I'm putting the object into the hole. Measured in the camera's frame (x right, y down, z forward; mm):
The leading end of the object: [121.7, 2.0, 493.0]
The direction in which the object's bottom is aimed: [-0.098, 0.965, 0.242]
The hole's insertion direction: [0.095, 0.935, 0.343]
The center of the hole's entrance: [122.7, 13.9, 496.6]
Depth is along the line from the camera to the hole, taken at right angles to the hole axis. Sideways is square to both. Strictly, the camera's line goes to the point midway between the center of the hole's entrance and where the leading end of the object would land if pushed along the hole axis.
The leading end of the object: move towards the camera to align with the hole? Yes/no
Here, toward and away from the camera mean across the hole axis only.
Yes
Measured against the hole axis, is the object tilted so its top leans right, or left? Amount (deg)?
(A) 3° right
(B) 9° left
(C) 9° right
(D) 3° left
C
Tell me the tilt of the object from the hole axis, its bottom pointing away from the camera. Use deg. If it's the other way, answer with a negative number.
-8
